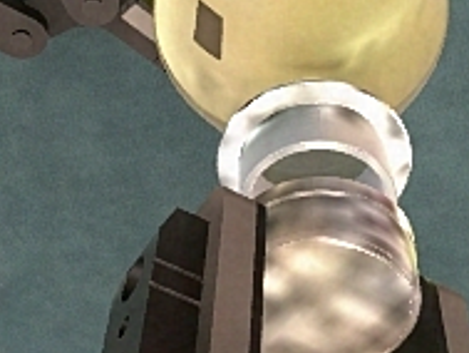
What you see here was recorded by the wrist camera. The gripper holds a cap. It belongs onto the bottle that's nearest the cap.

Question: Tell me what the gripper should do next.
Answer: Move the cap 2 mm toward the camera. Then slide it straight on.
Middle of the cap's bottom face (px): (319, 249)
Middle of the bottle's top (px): (317, 207)
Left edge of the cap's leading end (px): (227, 255)
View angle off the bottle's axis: 40°
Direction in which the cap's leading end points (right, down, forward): [0.04, -0.52, 0.85]
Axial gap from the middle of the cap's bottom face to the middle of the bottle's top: 8 mm
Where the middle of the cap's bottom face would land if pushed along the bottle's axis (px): (316, 215)
